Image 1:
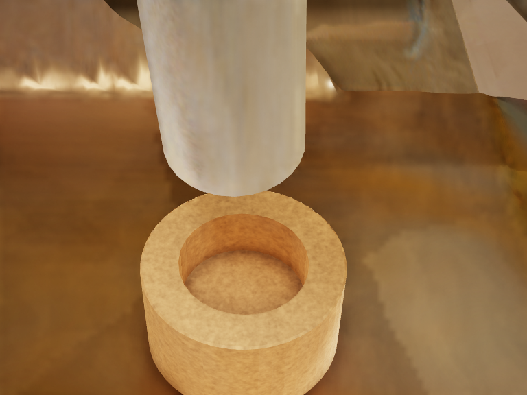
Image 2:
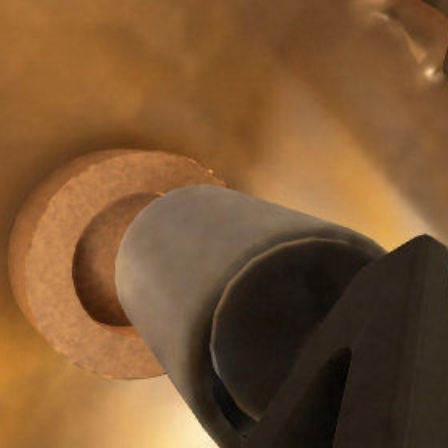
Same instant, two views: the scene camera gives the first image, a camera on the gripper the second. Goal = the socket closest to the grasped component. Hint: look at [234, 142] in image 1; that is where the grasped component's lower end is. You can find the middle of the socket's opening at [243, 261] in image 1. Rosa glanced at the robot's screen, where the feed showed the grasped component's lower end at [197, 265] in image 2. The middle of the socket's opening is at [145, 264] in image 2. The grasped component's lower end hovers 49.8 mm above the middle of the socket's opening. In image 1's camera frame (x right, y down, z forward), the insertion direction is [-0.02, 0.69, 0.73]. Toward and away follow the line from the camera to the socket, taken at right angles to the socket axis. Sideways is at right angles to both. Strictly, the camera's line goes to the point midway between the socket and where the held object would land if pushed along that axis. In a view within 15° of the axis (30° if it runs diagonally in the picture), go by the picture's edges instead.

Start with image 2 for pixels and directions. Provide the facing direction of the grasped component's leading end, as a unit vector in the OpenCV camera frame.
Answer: [-0.41, 0.02, 0.91]

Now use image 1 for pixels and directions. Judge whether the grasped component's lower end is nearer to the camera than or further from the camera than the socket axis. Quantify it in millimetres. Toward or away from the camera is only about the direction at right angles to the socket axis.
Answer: further, 3.8 mm

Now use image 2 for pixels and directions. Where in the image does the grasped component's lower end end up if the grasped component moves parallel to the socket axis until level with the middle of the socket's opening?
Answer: [148, 247]

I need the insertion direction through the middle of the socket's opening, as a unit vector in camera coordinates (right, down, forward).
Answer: [-0.49, 0.07, 0.87]

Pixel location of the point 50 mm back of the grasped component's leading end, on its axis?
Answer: [248, 306]

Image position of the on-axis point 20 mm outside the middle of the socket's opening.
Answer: [163, 271]

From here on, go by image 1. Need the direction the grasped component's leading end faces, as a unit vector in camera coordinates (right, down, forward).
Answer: [0.00, 0.61, 0.79]

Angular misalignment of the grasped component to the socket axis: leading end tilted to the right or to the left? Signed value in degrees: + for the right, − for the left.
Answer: 1

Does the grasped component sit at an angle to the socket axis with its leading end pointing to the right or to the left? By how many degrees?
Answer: right, 1°

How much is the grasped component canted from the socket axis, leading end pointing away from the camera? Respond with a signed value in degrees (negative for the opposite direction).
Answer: 6

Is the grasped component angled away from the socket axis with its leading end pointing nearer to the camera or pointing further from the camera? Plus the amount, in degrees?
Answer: further, 6°

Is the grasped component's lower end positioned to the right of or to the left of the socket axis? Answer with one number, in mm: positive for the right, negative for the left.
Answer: -3.0

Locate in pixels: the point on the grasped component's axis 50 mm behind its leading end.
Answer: [228, 7]

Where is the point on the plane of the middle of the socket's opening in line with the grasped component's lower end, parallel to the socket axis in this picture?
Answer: [234, 252]

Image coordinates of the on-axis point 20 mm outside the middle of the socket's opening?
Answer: [244, 220]
